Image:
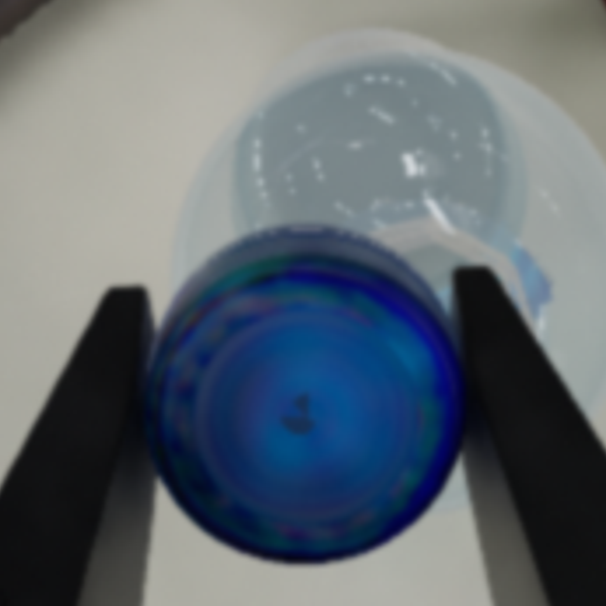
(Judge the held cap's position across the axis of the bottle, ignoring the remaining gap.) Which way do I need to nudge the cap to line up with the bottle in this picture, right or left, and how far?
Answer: Right, 14 mm
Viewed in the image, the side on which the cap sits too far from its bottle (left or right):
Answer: Left
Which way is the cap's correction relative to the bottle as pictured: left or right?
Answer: Right
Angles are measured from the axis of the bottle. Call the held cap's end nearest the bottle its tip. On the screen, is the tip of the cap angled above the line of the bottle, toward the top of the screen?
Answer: Yes
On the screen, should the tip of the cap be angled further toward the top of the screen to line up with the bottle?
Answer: No
